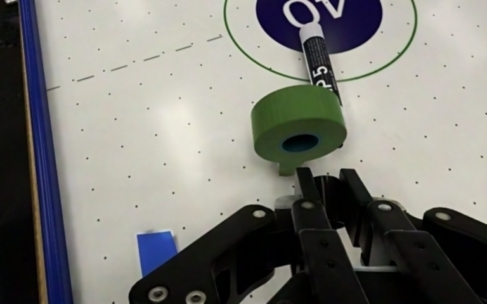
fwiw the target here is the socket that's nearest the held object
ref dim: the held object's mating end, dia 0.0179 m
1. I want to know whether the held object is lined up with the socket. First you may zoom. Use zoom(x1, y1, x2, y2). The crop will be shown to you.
zoom(270, 90, 430, 250)
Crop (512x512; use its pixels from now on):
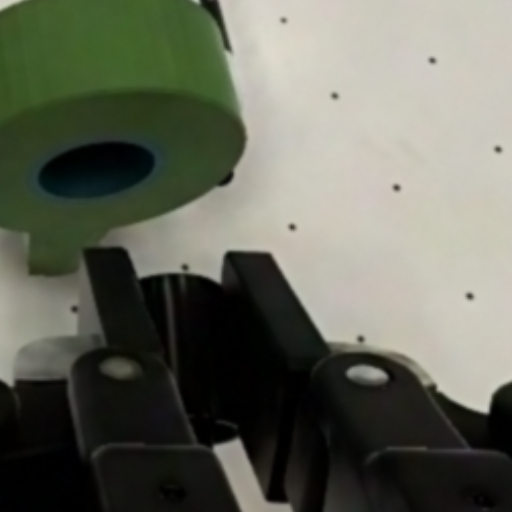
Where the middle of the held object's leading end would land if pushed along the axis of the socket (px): (142, 156)
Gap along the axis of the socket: 24.8 mm
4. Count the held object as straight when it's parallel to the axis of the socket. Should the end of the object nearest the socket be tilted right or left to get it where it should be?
left
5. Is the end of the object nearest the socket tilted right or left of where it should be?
right
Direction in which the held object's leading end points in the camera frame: [0.04, -0.89, 0.45]
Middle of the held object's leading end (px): (171, 291)
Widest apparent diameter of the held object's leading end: 103 px
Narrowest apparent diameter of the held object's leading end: 37 px
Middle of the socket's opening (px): (96, 171)
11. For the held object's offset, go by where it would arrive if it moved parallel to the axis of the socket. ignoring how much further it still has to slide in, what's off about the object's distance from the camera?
it's too close
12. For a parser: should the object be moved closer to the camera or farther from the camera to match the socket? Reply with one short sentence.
It should be moved farther from the camera.
